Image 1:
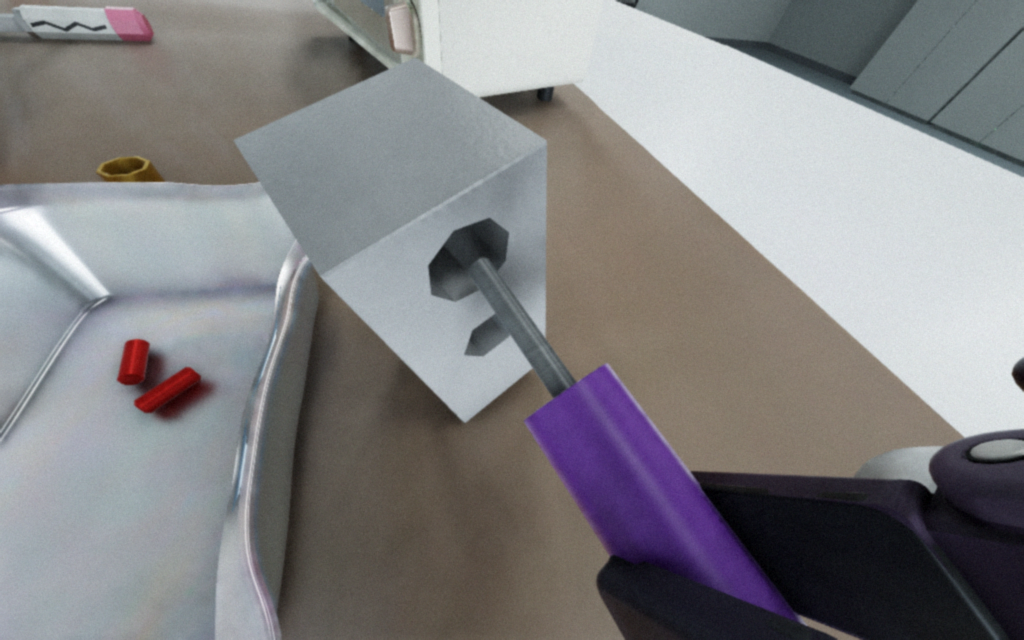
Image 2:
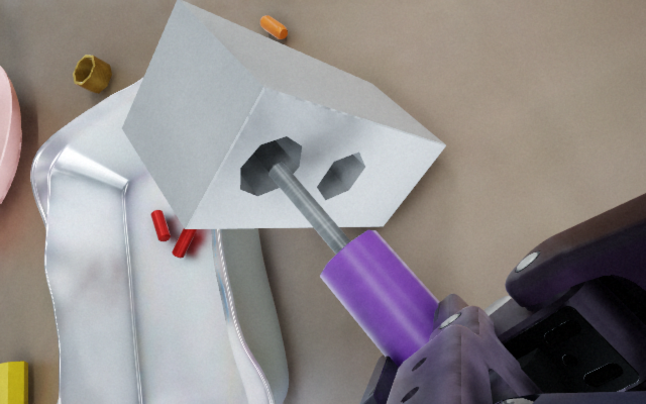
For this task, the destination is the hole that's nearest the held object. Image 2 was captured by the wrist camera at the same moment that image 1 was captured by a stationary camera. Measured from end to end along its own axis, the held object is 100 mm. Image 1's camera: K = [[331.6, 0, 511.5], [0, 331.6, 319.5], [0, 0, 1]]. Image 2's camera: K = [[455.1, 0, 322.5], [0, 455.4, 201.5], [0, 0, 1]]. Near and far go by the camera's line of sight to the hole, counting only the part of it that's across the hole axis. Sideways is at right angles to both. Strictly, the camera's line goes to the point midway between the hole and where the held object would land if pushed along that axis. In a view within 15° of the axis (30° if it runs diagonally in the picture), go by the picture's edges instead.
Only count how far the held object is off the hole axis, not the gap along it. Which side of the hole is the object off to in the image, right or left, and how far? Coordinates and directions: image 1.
Right, 1 mm
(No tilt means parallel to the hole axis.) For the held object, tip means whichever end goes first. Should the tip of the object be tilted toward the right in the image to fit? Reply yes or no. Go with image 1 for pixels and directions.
no
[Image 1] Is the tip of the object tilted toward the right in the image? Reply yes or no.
yes
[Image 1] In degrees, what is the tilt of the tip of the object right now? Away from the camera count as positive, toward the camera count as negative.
-9°
